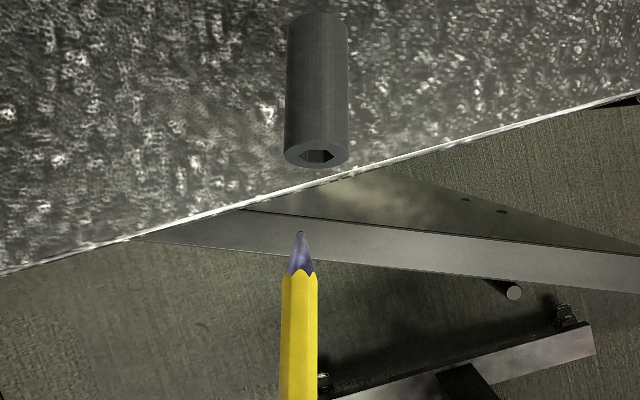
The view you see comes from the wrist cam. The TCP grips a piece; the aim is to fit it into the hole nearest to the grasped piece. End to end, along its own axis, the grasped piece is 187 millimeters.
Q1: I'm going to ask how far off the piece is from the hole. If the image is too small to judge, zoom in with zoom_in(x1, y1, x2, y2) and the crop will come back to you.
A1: zoom_in(80, 50, 430, 400)
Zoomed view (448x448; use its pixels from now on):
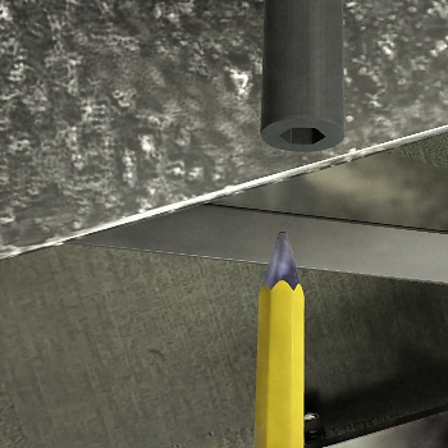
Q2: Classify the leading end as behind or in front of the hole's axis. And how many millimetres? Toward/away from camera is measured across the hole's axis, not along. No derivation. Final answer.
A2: In front, 3.4 mm
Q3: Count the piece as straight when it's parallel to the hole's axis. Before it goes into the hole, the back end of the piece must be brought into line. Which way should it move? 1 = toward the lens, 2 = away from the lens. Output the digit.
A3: 2
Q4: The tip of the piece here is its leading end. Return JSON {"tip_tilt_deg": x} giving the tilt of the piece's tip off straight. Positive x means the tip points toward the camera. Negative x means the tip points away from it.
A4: {"tip_tilt_deg": -7}
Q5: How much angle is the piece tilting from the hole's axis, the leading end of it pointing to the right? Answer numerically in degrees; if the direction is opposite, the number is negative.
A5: 0
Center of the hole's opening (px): [302, 136]
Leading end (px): [282, 232]
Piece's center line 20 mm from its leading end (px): [280, 345]
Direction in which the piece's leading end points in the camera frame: [0.00, -0.90, 0.44]
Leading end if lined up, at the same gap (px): [301, 238]
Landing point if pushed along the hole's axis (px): [284, 128]
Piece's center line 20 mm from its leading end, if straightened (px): [280, 347]
